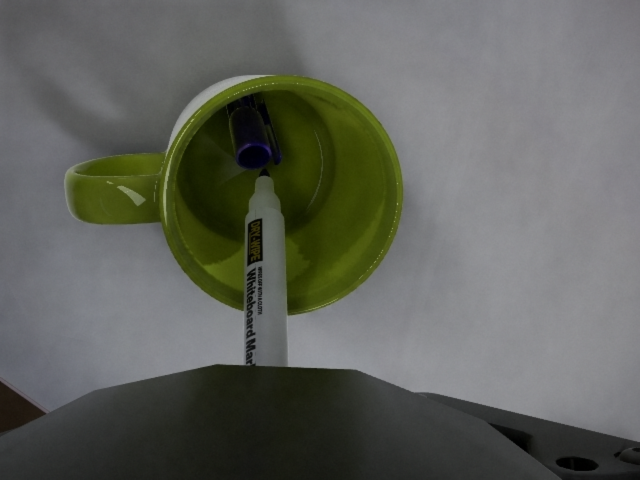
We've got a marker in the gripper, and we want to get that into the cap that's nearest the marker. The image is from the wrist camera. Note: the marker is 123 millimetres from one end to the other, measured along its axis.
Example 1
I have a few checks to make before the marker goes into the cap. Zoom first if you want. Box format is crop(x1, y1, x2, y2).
crop(210, 120, 310, 220)
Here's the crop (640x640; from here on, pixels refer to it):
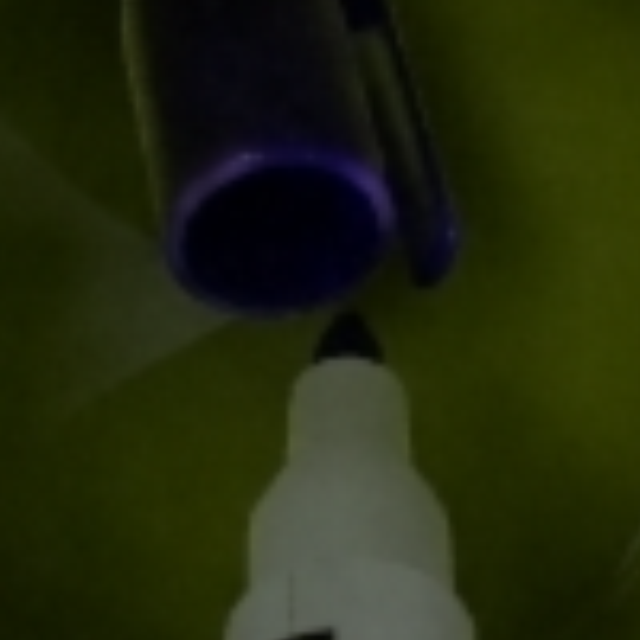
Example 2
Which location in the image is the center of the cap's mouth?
(280, 238)
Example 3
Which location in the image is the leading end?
(347, 317)
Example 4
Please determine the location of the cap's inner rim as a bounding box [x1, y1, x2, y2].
[181, 164, 379, 308]
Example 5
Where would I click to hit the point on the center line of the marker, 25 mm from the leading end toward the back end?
(350, 599)
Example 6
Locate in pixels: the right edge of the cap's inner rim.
(378, 216)
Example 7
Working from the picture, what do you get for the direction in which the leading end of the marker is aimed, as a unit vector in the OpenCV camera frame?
[-0.07, -0.77, 0.64]
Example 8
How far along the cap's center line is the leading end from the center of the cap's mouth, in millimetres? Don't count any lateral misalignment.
7.9 mm
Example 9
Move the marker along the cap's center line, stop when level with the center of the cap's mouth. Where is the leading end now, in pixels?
(327, 232)
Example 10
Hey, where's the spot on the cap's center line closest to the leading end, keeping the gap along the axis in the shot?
(300, 323)
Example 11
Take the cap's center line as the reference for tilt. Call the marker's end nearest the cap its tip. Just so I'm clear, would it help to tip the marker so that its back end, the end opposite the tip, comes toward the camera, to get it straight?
No
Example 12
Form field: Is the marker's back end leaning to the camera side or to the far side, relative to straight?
The back end leans 3.7° to the camera side.
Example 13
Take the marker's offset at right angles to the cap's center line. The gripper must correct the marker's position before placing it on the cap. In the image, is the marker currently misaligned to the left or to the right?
To the right
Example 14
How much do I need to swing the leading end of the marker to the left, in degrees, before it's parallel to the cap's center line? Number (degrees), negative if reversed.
8.9
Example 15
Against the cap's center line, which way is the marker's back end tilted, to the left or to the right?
left
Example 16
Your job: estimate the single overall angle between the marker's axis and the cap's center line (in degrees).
9.7°
